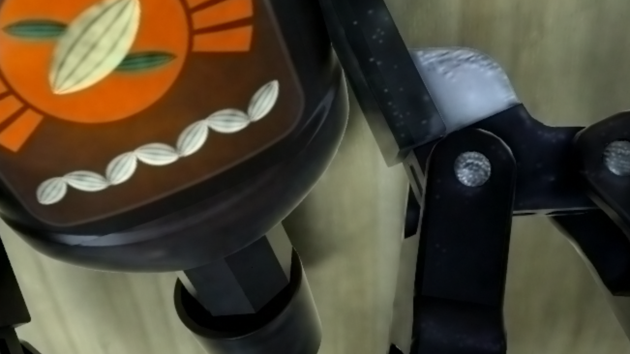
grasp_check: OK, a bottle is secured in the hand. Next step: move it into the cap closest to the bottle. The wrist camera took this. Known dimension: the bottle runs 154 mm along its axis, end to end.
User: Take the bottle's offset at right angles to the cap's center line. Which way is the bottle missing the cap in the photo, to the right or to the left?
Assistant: It's missing it to the right.
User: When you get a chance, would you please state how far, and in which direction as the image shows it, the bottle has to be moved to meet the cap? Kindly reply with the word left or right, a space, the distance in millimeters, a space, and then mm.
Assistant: left 2.1 mm
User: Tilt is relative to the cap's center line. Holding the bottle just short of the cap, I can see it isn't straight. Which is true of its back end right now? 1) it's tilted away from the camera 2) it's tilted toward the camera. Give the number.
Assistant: 2
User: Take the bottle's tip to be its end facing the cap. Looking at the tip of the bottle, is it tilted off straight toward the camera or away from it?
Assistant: Away
